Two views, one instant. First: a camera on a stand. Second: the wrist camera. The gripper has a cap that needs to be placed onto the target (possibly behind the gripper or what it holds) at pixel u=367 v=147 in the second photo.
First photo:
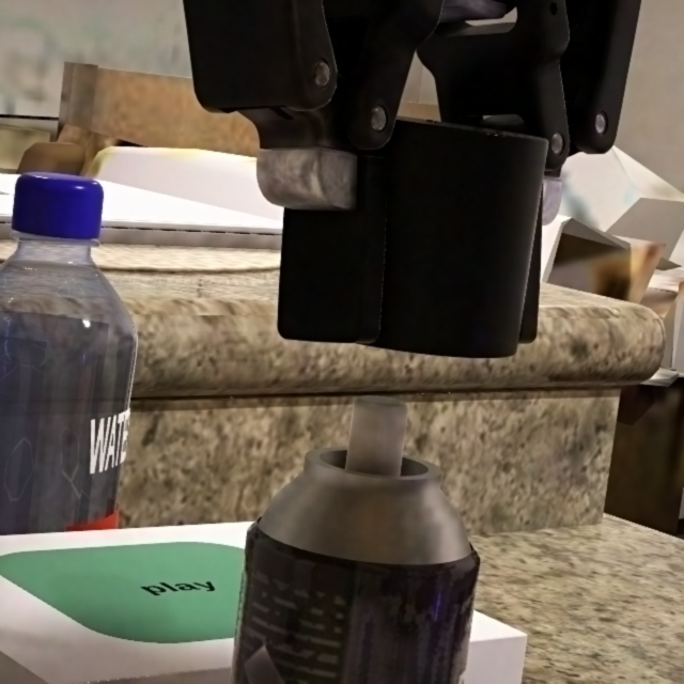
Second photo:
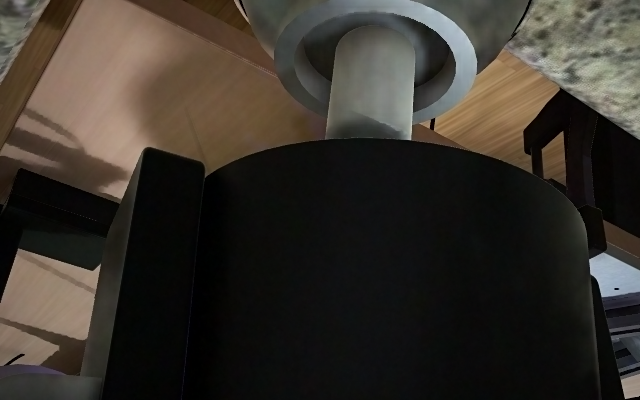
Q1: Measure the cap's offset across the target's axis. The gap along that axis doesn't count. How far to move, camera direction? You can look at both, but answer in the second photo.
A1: 1.5 mm toward the camera.

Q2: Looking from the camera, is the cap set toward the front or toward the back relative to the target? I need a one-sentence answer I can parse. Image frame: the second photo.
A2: It is set toward the back.

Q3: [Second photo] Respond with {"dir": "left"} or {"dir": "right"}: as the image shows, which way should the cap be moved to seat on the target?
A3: {"dir": "left"}
